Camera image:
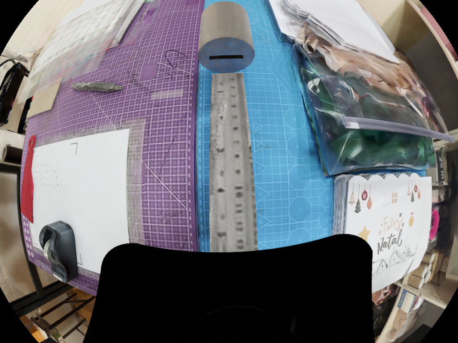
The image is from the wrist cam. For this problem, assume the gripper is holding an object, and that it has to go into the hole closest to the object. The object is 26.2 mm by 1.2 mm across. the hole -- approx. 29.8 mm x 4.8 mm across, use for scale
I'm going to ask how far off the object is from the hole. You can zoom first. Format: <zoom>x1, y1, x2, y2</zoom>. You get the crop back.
<zoom>150, 30, 290, 170</zoom>
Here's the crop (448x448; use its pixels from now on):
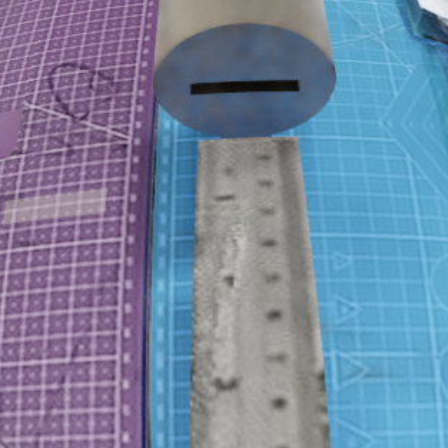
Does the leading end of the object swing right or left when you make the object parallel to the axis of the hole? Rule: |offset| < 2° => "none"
none
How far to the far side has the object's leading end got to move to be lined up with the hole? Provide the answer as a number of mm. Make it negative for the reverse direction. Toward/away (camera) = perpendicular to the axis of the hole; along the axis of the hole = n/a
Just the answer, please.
-4.1
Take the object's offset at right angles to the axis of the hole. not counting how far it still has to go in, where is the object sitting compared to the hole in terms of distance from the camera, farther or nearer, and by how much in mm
farther, 4.1 mm
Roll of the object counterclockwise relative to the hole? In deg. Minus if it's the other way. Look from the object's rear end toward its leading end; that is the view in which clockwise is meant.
+1
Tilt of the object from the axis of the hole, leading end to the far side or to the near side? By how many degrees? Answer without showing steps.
far side, 13°
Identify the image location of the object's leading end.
[248, 139]
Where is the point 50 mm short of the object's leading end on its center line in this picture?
[254, 286]
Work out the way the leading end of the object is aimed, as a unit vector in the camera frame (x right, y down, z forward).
[-0.03, -0.95, 0.32]
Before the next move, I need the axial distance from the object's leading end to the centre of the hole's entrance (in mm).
16.2 mm
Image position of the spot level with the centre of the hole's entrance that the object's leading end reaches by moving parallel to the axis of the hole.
[246, 96]
